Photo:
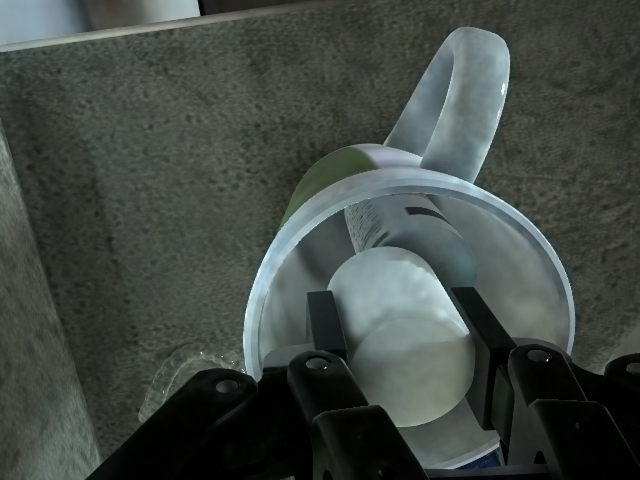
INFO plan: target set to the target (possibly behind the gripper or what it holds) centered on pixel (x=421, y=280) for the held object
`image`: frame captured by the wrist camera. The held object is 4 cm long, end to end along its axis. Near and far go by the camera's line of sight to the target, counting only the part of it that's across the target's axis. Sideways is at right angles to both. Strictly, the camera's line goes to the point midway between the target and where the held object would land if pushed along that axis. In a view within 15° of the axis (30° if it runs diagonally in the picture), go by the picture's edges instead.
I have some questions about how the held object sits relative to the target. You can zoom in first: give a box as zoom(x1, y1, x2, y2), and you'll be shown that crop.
zoom(200, 90, 550, 440)
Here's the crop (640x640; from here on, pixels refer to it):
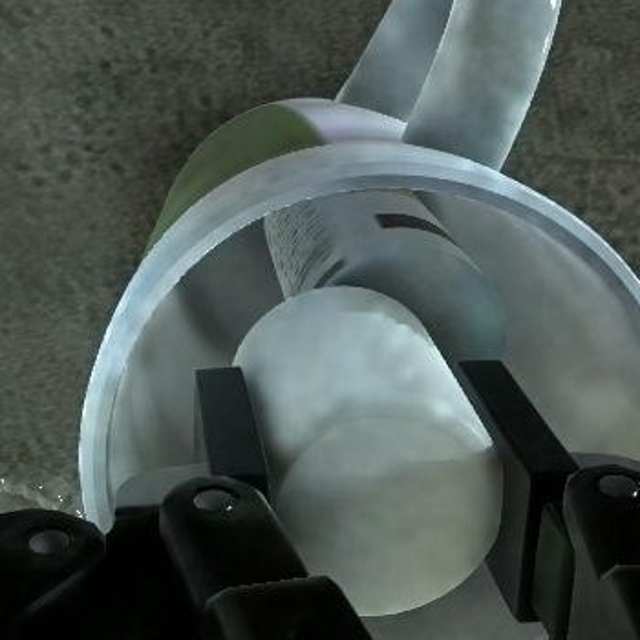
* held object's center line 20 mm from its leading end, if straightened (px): (351, 439)
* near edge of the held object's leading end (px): (293, 293)
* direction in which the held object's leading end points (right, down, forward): [-0.06, -0.33, 0.94]
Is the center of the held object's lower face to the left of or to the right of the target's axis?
left
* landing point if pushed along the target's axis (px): (329, 371)
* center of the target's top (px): (405, 348)
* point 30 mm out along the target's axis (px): (447, 429)
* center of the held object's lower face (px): (333, 383)
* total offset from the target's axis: 13.3 mm
